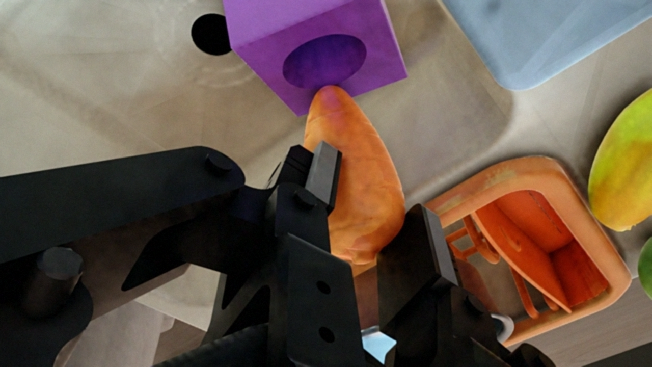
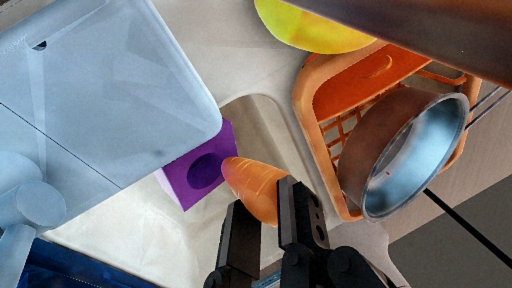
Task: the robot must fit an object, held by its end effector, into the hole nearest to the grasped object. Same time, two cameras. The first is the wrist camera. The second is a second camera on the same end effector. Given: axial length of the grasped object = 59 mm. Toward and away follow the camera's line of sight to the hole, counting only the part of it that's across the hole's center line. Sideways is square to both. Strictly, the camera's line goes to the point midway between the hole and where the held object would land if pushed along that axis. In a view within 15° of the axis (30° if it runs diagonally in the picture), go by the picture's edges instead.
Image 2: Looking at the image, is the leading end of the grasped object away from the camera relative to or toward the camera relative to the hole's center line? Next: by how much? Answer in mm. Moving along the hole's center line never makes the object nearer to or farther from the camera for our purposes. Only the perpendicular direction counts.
away, 8.4 mm
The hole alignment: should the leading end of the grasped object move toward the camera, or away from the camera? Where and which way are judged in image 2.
toward
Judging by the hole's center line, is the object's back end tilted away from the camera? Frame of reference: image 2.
yes
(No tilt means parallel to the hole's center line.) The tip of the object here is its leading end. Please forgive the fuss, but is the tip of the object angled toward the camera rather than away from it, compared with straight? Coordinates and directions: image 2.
Yes
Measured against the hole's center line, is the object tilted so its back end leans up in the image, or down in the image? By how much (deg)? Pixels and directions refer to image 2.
up, 2°
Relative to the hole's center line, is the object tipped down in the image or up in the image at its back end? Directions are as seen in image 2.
up
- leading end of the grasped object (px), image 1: [329, 87]
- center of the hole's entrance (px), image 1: [325, 63]
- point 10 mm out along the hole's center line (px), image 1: [332, 91]
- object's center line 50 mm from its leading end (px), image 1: [360, 233]
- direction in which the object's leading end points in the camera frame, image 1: [-0.19, -0.94, 0.27]
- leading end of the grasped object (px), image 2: [224, 162]
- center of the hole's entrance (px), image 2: [206, 171]
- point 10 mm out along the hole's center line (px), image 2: [215, 179]
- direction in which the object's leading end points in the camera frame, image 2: [-0.75, -0.42, 0.51]
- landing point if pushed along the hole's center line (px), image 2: [223, 162]
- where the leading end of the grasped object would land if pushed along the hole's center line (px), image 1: [328, 86]
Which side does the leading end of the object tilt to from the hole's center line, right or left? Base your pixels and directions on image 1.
right
